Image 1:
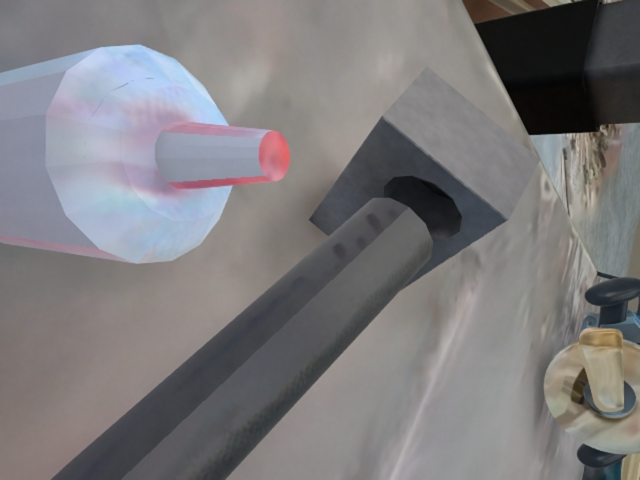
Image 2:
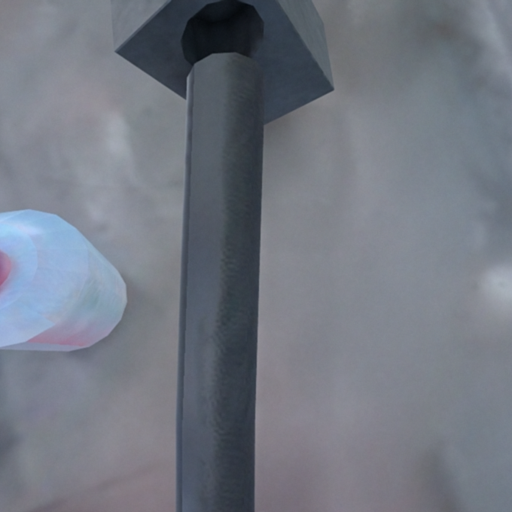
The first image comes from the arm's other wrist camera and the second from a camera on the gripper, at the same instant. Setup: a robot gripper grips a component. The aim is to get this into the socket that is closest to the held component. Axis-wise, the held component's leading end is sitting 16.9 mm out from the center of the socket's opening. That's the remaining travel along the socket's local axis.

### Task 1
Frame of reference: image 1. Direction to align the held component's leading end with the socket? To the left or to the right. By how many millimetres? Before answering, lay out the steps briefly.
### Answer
Leading end at (397, 230), socket at (421, 208)
Gap along the axis ≈ 16.9 mm
Pushed straight in, it lands at (413, 208)
Its miss has a component of 6.7 px to the left
Scale that way ≈ 2.12 px/mm
Offset = 6.7 / 2.12 = 3.2 mm
Answer: 3.2 mm right

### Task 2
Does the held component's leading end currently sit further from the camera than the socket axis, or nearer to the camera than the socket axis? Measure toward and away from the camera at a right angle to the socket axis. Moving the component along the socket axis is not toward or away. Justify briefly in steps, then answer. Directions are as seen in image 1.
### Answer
Image 1: leading end at (397, 230), socket at (421, 208)
Image 2: leading end at (226, 81), socket at (222, 41)
Let g be the gap along the axis, d the offset away from image 1's camera, and s the offset to the right in image 1
s ≈ -3.2 mm
In image 1 it looks 14.5 mm out along the axis: 0.75 g + 0.66 d + 0.01 s = 14.5
In image 2 it looks -0.5 mm across the axis (right is positive): 0.66 d + 0.75 s = -0.5
Solving: g = 16.8 mm, d = 2.9 mm
Answer: Further

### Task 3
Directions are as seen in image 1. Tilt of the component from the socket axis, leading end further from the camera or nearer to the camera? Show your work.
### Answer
If it were straight, the component would be seen about 52° from end-on
It's seen about 49° from end-on
Its tail end leans 52 - 49 = 3° nearer to the camera, so its leading end points further from the camera
Answer: Further

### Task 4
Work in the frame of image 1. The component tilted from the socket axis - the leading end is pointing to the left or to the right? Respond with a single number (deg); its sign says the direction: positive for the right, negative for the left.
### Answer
7
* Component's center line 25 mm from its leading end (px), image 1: (365, 262)
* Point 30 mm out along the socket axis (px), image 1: (391, 251)
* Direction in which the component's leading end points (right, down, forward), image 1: [0.63, -0.55, 0.55]
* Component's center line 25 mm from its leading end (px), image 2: (224, 133)
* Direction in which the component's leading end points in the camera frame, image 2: [0.02, -1.00, 0.07]
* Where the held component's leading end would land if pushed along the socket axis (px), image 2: (222, 49)
